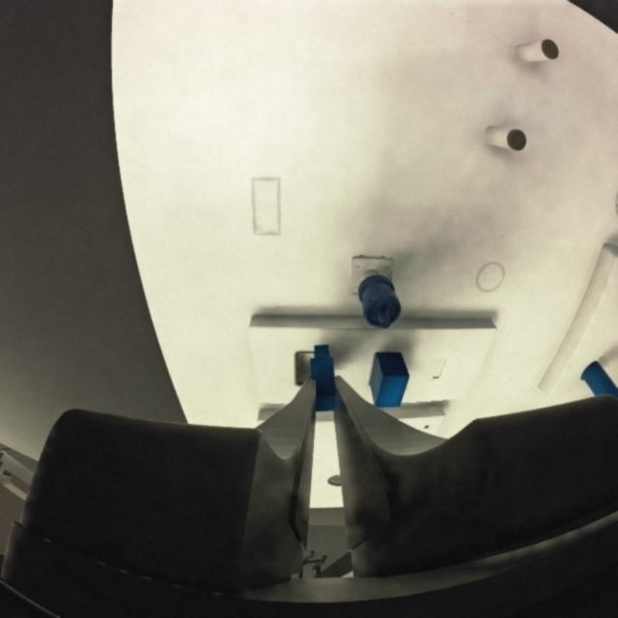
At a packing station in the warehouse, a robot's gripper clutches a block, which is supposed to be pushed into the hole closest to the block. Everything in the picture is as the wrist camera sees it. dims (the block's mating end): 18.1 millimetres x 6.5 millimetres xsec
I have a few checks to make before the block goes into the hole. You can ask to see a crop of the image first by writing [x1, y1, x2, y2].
[260, 300, 390, 430]
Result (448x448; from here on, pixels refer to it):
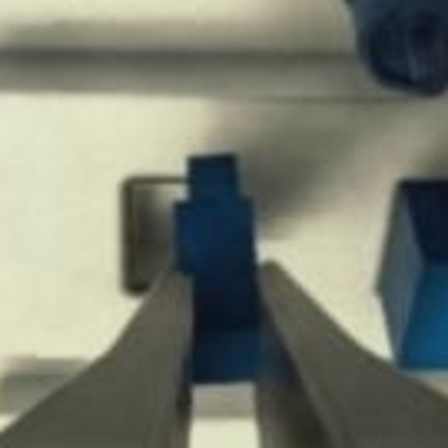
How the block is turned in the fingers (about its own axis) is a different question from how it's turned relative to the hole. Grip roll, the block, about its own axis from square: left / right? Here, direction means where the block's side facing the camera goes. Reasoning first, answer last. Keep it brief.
Across its leading end, its midline runs from (193, 208) to (242, 204)
Square in the fingers, that would run from (193, 206) to (242, 206)
So it's rolled about 6° left
Answer: left
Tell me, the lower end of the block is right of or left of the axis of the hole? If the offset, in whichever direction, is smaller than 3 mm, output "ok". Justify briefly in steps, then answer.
Leading end at (217, 206), hole at (163, 240)
Gap along the axis ≈ 0.3 mm
Pushed straight in, it lands at (217, 204)
Its miss has a component of 55.0 px right
Scale that way ≈ 7.5 px/mm
Offset = 55.0 / 7.5 = 7.3 mm
Answer: right
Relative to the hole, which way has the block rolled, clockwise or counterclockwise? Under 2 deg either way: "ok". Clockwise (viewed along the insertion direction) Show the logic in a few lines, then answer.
Across its leading end, its midline runs from (193, 208) to (242, 204)
Matched to the hole, that would run from (193, 205) to (242, 206)
So it's rolled about 8° counterclockwise
Answer: counterclockwise
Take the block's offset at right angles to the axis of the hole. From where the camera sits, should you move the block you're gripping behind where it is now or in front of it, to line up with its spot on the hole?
Behind
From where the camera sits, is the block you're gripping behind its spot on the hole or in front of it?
In front
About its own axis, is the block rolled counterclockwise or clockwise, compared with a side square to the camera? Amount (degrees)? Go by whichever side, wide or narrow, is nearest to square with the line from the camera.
counterclockwise, 3 deg
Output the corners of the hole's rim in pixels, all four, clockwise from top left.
(131, 184), (198, 185), (193, 291), (132, 291)
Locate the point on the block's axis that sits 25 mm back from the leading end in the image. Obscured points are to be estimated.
(223, 352)
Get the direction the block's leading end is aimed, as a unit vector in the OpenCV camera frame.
[0.01, -0.54, 0.84]
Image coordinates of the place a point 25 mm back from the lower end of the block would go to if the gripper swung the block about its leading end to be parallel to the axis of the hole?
(226, 353)
